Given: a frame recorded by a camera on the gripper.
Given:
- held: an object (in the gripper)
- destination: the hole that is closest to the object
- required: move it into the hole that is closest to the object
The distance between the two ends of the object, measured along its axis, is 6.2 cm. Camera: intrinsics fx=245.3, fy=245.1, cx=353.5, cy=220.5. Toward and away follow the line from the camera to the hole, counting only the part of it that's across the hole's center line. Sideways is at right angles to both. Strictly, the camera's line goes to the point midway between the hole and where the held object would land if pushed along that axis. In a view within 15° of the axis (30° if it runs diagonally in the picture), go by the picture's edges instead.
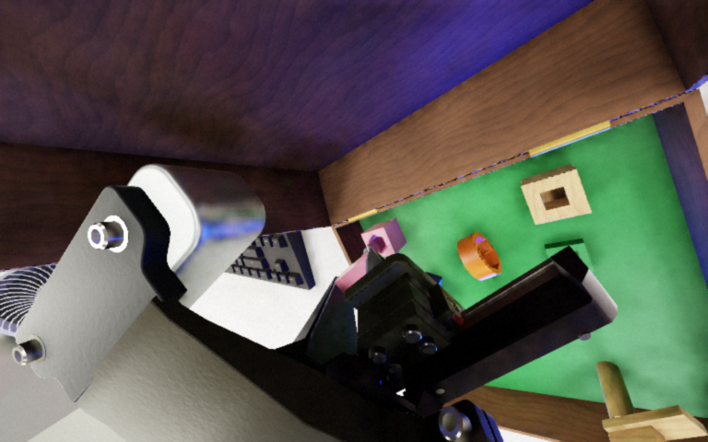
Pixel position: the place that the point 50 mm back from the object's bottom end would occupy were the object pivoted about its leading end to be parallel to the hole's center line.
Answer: (339,276)
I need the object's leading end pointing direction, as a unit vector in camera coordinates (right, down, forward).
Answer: [0.26, -0.20, 0.95]
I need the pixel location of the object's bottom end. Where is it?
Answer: (373,248)
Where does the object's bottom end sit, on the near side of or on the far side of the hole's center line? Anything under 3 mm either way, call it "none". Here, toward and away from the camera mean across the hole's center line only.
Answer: Far side
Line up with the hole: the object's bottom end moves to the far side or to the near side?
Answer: Near side
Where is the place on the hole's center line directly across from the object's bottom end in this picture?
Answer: (375,245)
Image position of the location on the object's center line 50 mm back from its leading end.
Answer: (359,269)
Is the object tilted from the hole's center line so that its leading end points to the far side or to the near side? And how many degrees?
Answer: Far side, 20.3°
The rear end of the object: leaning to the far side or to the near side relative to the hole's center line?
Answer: Near side
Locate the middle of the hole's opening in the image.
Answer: (377,244)
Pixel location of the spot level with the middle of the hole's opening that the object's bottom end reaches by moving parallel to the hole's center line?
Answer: (374,246)
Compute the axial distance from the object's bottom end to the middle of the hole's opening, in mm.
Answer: 3.0 mm
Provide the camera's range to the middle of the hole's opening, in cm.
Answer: 21.8 cm
